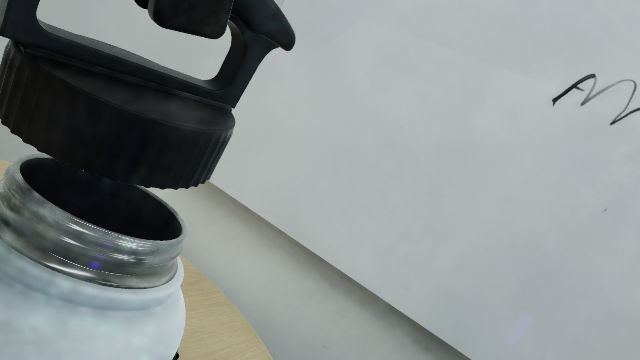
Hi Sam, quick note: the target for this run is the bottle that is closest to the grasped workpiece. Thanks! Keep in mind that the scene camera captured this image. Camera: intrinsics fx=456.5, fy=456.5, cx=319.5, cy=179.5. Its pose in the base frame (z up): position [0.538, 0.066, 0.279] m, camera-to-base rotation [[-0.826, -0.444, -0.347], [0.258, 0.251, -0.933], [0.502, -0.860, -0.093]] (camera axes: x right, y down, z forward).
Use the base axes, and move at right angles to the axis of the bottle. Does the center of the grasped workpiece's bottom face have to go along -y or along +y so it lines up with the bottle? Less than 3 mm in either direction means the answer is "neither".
neither

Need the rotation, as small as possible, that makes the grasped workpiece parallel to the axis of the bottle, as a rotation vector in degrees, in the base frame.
[10, -5, 0]

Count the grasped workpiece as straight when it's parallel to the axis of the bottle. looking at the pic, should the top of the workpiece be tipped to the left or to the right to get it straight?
right

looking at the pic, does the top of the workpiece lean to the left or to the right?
left

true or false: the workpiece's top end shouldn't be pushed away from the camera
false

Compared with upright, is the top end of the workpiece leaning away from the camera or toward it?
toward

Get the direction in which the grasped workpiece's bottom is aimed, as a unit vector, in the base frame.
[-0.09, -0.17, -0.98]

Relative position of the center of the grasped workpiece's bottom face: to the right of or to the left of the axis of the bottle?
Left
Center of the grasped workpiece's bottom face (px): (114, 135)

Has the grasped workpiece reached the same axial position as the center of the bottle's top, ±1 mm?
No
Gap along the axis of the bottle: 19 mm
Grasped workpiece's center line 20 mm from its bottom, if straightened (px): (142, 81)
